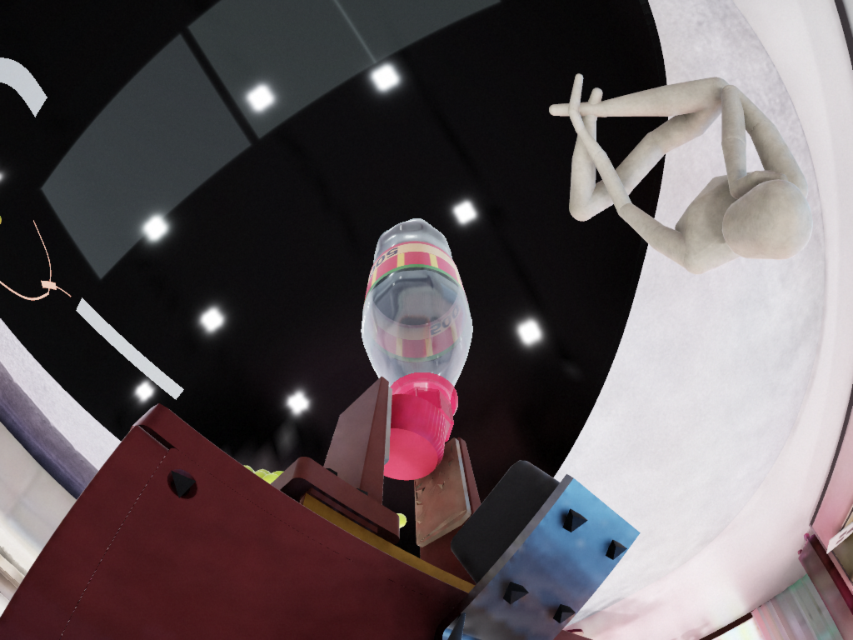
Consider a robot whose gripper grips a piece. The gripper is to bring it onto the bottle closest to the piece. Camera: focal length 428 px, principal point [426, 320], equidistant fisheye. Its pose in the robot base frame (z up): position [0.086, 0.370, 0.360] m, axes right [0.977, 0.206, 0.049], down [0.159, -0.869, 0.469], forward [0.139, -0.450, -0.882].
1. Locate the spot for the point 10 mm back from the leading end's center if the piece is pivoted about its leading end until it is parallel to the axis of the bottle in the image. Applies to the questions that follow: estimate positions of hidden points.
[406, 443]
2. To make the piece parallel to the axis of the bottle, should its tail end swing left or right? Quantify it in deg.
9.6° right
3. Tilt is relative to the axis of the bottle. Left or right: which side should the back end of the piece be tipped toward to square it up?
Right
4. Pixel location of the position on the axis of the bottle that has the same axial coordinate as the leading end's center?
[424, 441]
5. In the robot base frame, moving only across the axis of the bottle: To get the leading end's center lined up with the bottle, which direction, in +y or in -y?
-y
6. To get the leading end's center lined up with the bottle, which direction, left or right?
Right
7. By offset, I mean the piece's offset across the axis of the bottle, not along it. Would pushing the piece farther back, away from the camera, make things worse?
No
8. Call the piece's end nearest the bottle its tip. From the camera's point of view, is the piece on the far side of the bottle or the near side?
The near side
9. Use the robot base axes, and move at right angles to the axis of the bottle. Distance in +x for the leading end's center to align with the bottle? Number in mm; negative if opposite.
8.5
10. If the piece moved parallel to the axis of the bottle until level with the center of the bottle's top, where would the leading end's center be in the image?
[405, 411]
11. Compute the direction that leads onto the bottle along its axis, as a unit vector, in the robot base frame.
[0.00, 0.00, -1.00]
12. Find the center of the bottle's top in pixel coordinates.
[423, 428]
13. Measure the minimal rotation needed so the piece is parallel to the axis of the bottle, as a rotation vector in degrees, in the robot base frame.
[-4, 9, 0]
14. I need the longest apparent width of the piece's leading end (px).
81
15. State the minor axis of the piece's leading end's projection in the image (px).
57
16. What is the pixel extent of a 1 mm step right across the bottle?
2.5
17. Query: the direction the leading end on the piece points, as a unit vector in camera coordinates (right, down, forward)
[0.12, -0.49, 0.86]
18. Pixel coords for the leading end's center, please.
[406, 424]
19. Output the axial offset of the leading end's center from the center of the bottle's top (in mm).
7.6
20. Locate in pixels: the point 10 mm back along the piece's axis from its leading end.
[401, 443]
